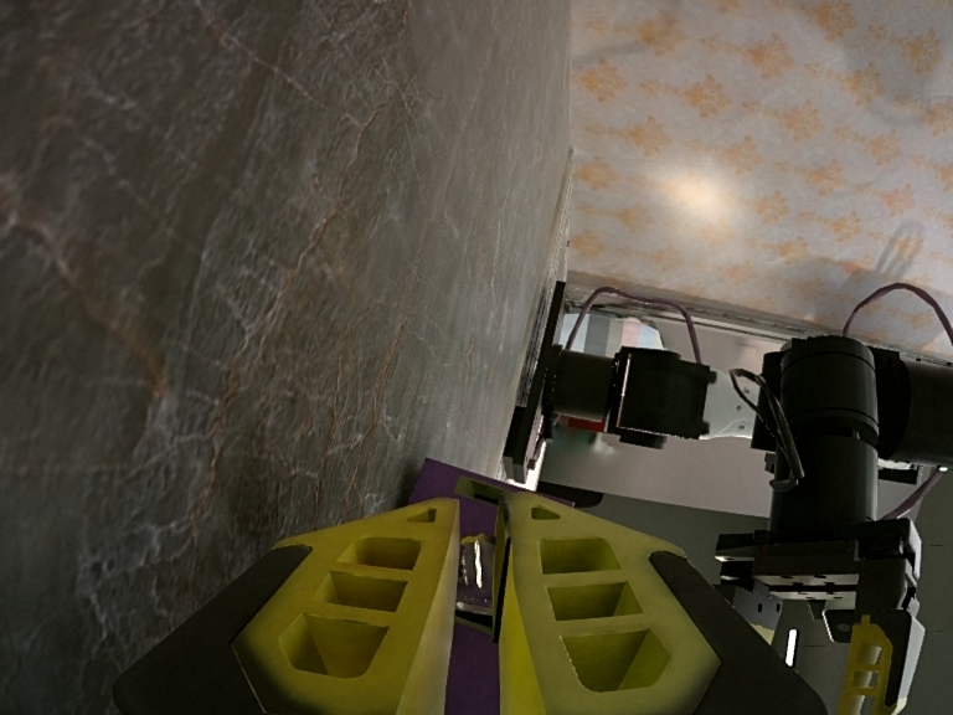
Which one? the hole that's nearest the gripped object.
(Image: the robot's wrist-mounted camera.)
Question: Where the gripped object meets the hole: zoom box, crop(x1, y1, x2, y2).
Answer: crop(360, 465, 610, 715)
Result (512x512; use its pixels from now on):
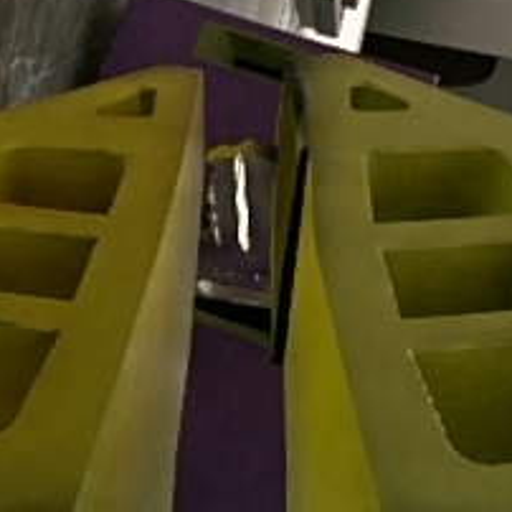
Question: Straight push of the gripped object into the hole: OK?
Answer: Not yet. Swing the gripped object's rear end 5.2° left and 16.8° down in the image, pivoting on its leading end. Roll it 10.6° clockwise, as seen from its rear end. Move the gripped object 6.6 mm left. Then slide it straight in.
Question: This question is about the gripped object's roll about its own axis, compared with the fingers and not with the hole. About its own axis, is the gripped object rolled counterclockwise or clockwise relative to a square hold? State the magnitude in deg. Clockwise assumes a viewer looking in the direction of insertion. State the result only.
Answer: Clockwise, 8.9°
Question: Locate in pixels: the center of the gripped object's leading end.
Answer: (251, 299)
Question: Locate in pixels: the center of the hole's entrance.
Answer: (216, 306)
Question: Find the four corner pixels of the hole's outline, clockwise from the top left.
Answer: (134, 257), (312, 320), (300, 353), (122, 288)
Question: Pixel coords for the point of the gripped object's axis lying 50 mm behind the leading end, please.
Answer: (246, 151)
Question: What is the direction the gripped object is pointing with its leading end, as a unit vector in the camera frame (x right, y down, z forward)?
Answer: [0.02, 0.72, 0.69]
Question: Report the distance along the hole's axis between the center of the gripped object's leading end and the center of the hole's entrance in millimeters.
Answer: Can't tell exactly when looking along the axis: probably 2 to 19 mm. A look from the side would settle it.
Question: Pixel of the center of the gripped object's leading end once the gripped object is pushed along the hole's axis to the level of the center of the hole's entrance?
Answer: (259, 299)
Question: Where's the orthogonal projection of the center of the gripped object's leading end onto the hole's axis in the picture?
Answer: (204, 306)
